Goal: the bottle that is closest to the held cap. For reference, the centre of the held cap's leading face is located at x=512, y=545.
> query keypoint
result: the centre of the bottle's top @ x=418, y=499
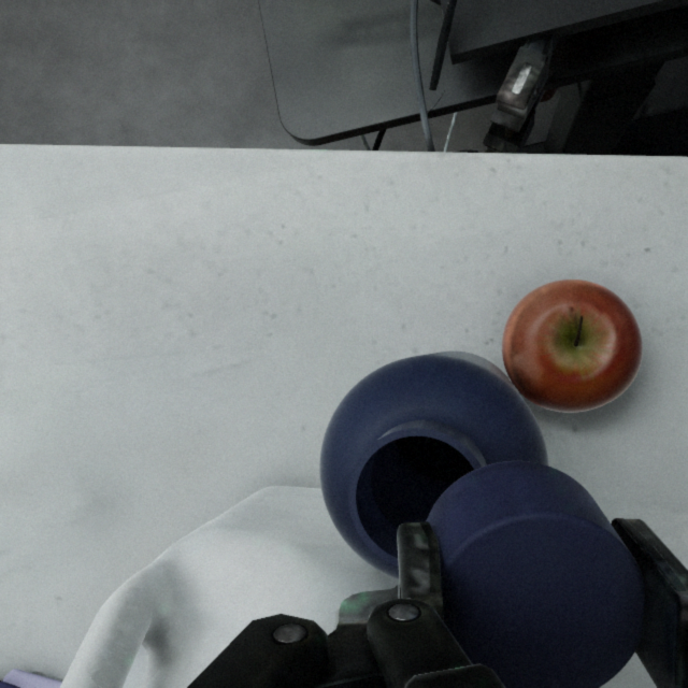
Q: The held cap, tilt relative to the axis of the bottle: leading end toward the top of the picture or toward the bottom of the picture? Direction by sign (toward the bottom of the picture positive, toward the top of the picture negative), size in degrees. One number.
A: -13

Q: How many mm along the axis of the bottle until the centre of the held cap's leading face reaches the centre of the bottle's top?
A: Can't tell exactly when looking along the axis: roughly 6 to 27 mm. A look from the side would help.

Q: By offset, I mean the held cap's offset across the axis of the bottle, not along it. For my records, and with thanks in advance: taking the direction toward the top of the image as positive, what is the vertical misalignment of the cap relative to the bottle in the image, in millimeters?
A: -7 mm

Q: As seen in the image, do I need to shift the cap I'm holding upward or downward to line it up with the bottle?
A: upward

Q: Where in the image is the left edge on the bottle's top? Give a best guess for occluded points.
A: x=347, y=496

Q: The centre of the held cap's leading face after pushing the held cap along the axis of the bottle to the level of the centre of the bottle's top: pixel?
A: x=510, y=530

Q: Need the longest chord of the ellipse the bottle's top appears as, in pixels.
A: 146 px

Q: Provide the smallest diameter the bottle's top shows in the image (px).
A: 139 px

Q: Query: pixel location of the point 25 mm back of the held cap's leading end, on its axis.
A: x=536, y=607

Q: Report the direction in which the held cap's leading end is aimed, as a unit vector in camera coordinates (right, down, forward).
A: [0.04, -0.22, 0.97]

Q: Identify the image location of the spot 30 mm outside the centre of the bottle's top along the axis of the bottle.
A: x=406, y=528

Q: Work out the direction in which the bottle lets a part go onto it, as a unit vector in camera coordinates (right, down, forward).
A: [0.19, 0.00, 0.98]
